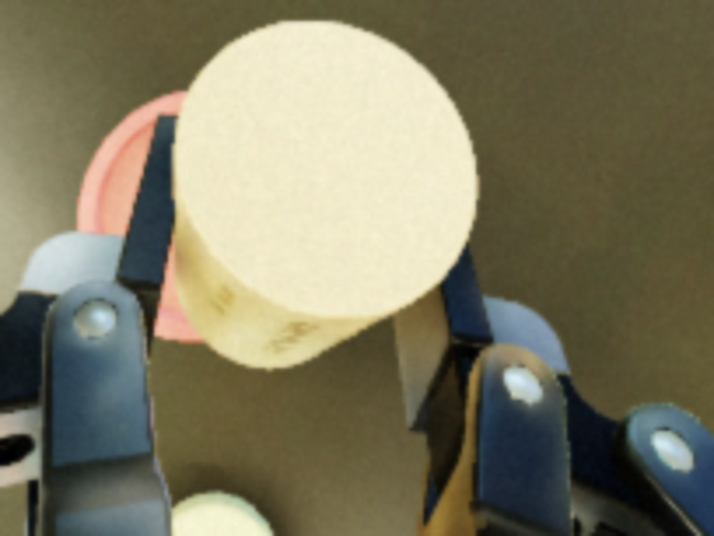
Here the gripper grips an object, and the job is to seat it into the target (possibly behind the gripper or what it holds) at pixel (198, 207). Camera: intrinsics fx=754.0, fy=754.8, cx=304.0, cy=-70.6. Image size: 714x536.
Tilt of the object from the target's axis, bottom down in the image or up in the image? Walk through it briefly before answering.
Bottom at (267, 262)
50 mm back along its center line: (327, 155)
If it were straight, that would be at (287, 265)
The difference has a component of 110.9 px up in the image
At about 7.36 px/mm, that's 110.9 / 7.36 = 15.1 mm
Its top leans asin(15.1 / 50) = 18° that way, so its bottom points down in the image
Answer: Down

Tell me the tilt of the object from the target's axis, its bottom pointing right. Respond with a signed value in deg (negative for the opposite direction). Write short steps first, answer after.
Bottom at (267, 262)
50 mm back along its center line: (327, 155)
If it were straight, that would be at (287, 265)
The difference has a component of 42.1 px right
At about 6.87 px/mm, that's 42.1 / 6.87 = 6.1 mm
Its top leans asin(6.1 / 50) = 7° that way, so its bottom points left
Answer: -7

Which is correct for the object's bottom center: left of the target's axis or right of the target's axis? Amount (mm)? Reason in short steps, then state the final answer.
Bottom at (267, 262), target at (198, 207)
Gap along the axis ≈ 21.6 mm
Pushed straight in, it lands at (262, 261)
Its miss has a component of 66.1 px right
Scale that way ≈ 4.41 px/mm
Offset = 66.1 / 4.41 = 15.0 mm
Answer: 15.0 mm right

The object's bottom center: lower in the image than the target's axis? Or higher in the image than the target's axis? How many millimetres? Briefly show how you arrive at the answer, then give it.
Bottom at (267, 262), target at (198, 207)
Gap along the axis ≈ 21.6 mm
Pushed straight in, it lands at (262, 261)
Its miss has a component of 53.5 px down in the image
Scale that way ≈ 4.74 px/mm
Offset = 53.5 / 4.74 = 11.3 mm
Answer: 11.3 mm lower

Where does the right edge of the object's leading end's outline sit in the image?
(358, 265)

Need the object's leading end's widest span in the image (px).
199

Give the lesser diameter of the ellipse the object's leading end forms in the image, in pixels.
185

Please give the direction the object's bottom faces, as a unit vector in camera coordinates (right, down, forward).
[-0.22, 0.64, 0.73]
